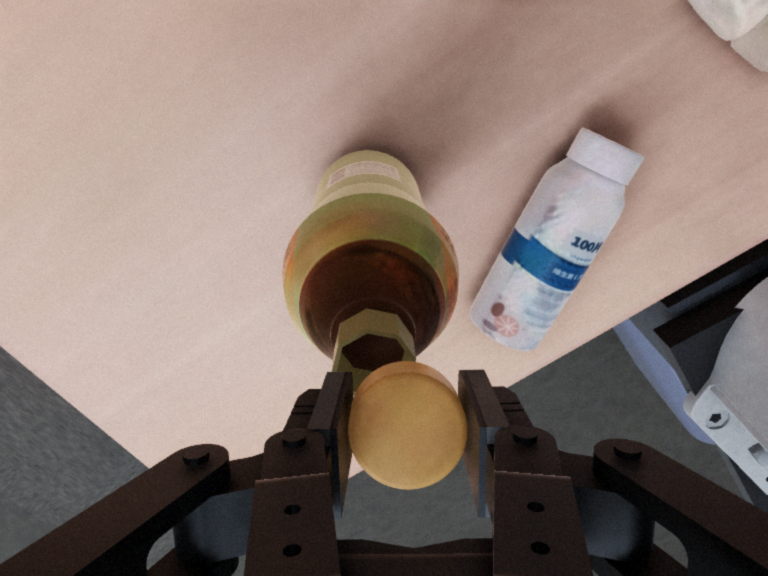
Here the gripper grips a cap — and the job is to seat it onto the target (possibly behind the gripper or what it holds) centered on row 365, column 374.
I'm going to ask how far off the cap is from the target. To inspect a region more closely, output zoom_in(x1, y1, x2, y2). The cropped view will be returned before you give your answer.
zoom_in(290, 260, 530, 500)
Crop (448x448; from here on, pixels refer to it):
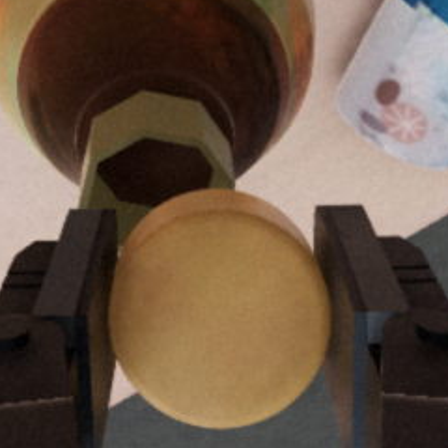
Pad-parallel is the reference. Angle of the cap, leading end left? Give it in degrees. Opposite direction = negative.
0
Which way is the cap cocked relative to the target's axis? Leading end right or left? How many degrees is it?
1° right
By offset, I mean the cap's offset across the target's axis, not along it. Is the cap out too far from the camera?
Yes
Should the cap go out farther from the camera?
No
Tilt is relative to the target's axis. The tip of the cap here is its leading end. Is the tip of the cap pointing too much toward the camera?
No
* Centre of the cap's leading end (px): (216, 288)
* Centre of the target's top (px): (157, 197)
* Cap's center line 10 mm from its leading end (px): (217, 309)
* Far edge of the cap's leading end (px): (221, 389)
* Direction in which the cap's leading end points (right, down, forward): [0.02, -0.06, 1.00]
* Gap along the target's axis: 15.9 mm
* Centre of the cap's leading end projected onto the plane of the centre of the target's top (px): (210, 226)
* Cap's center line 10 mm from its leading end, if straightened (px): (220, 333)
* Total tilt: 23°
